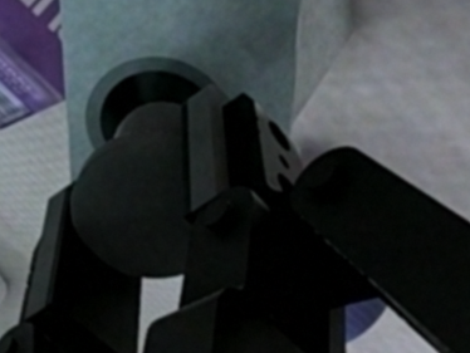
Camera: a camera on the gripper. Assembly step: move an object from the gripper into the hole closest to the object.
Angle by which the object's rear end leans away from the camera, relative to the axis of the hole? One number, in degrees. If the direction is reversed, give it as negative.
0
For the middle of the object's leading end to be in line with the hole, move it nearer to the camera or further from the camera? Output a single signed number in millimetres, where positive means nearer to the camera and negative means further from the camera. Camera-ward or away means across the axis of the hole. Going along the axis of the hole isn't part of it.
0.1
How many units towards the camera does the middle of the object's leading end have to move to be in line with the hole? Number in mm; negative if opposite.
0.1
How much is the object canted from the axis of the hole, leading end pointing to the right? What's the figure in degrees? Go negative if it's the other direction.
0
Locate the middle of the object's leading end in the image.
(165, 144)
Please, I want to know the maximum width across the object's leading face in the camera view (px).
100
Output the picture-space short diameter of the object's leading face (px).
87
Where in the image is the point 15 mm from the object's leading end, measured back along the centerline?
(157, 181)
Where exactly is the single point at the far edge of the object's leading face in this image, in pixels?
(156, 186)
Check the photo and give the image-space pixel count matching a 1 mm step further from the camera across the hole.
4.0
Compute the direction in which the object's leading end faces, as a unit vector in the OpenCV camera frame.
[0.07, -0.51, 0.86]
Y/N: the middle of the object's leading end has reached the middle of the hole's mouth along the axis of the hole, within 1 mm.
no
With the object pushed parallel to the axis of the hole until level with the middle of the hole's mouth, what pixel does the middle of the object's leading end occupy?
(168, 126)
